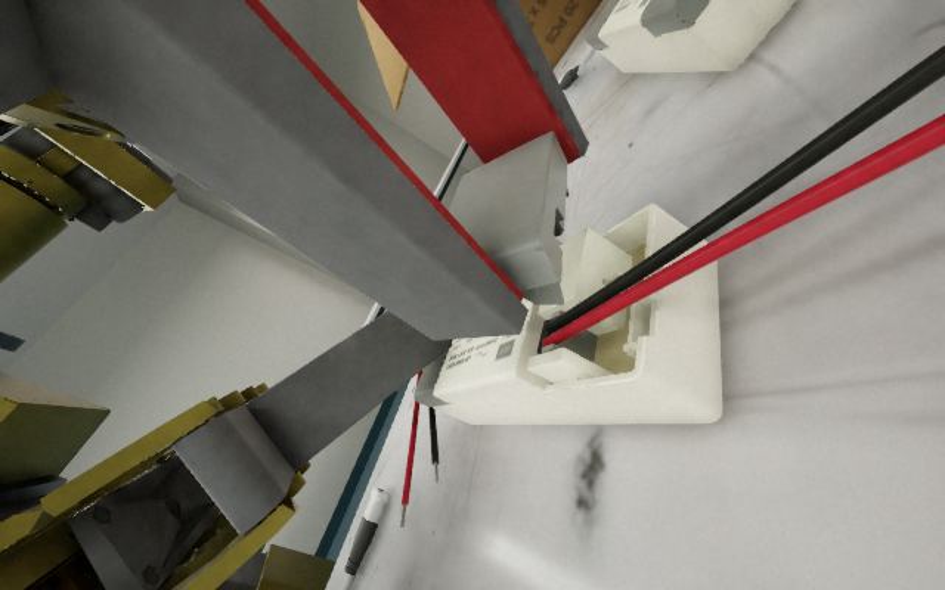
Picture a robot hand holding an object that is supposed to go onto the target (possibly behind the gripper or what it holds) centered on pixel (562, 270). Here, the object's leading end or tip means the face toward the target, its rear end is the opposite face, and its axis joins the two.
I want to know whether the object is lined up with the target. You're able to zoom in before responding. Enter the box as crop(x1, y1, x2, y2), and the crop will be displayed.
crop(400, 140, 620, 360)
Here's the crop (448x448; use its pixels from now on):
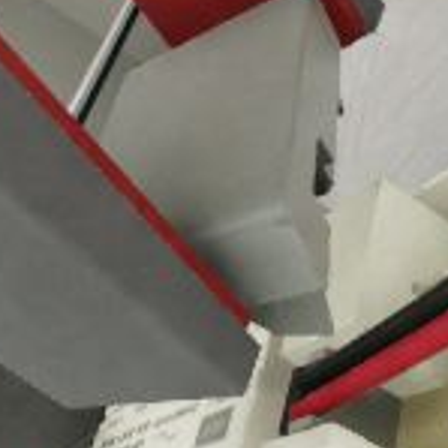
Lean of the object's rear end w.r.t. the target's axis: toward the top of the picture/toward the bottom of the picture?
up
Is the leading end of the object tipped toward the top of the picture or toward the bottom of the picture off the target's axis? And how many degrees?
20.0 degrees down
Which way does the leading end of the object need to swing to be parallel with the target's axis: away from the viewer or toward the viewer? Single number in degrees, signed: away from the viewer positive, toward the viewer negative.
-18.9
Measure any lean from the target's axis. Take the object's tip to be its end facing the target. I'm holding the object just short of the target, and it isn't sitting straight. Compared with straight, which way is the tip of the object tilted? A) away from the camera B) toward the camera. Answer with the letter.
A
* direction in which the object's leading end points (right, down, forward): [0.55, 0.61, 0.57]
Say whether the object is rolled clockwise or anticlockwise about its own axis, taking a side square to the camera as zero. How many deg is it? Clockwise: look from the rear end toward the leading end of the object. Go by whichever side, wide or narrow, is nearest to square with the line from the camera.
27.9 degrees clockwise
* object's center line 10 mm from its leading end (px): (209, 174)
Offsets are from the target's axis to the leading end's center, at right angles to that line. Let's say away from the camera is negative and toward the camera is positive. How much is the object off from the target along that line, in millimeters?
-3 mm
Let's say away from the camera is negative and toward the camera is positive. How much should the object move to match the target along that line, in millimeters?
+3 mm
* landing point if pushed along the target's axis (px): (312, 274)
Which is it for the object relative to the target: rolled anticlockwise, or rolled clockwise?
anticlockwise
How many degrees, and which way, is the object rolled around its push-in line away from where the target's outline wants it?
11.4° counterclockwise.
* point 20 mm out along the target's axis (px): (183, 175)
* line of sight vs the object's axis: 54.7 degrees
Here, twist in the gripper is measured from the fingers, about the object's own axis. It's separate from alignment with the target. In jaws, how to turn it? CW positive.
+11.6°
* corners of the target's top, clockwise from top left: (313, 222), (384, 173), (353, 321), (278, 356)
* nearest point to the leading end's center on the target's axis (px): (268, 227)
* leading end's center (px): (252, 237)
